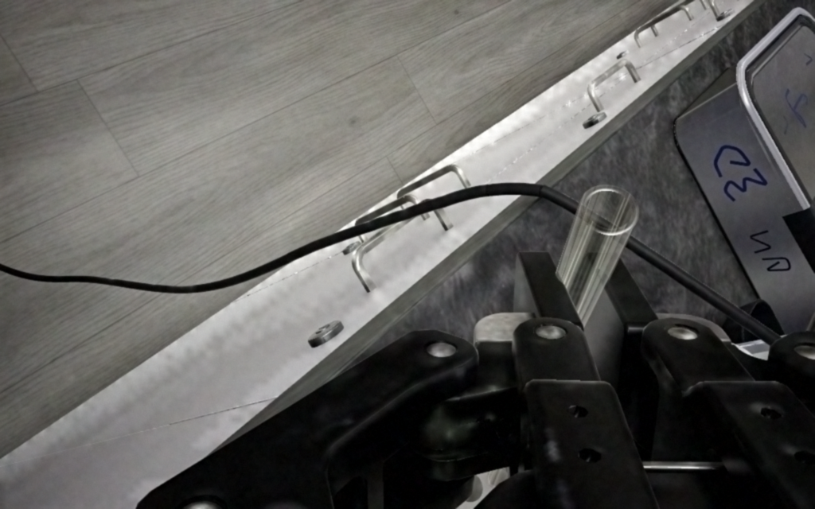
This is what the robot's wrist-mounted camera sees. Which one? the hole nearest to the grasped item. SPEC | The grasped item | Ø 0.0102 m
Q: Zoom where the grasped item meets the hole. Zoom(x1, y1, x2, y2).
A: zoom(410, 369, 550, 509)
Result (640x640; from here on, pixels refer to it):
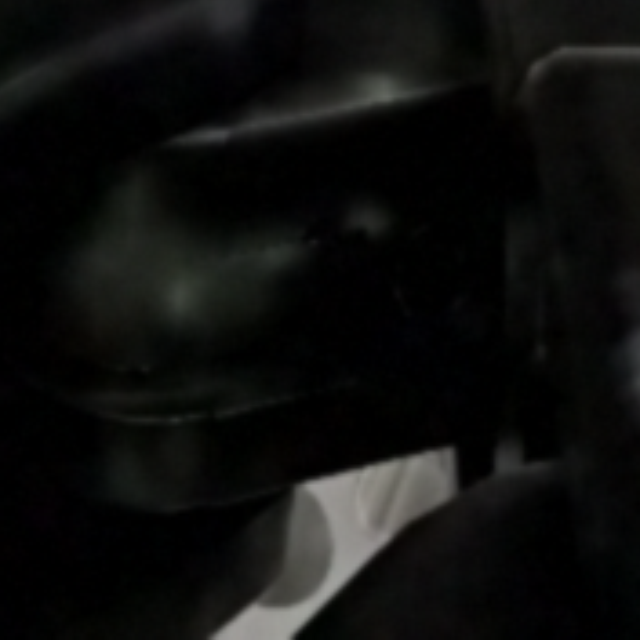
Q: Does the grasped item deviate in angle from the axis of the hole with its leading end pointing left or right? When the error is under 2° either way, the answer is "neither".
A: Right
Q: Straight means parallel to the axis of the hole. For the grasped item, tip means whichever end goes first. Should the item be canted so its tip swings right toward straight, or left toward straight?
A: Left
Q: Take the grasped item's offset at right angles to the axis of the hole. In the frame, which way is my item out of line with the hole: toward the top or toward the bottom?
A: top
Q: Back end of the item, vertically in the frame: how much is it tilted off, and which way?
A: 6°, down
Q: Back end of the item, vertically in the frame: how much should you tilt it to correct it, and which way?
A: 6°, up
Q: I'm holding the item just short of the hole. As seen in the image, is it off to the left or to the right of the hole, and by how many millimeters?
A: To the right, 12.9 mm
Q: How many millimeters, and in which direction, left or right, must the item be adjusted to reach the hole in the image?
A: 12.9 mm, left
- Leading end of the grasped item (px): [411, 500]
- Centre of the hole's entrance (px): [267, 537]
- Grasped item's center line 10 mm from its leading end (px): [421, 475]
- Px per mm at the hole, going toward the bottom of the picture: 11.2
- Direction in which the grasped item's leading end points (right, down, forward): [0.02, 0.48, 0.88]
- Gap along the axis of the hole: 2.6 mm
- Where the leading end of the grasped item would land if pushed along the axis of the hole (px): [399, 510]
